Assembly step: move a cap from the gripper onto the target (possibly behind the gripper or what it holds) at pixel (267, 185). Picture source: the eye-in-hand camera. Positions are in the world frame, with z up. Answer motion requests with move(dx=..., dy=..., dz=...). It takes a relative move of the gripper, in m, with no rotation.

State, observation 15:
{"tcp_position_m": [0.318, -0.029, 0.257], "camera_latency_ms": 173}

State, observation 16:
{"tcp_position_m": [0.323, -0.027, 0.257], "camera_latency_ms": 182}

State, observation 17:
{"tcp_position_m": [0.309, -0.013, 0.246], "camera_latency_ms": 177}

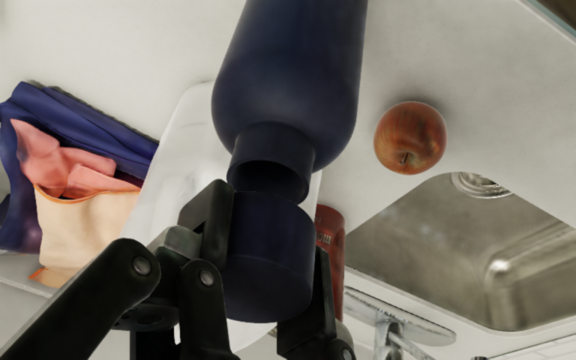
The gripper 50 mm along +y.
move(dx=0.000, dy=0.050, dz=0.000)
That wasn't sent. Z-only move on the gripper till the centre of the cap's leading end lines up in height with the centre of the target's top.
move(dx=0.000, dy=0.000, dz=-0.034)
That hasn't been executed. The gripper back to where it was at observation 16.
move(dx=0.014, dy=-0.014, dz=0.011)
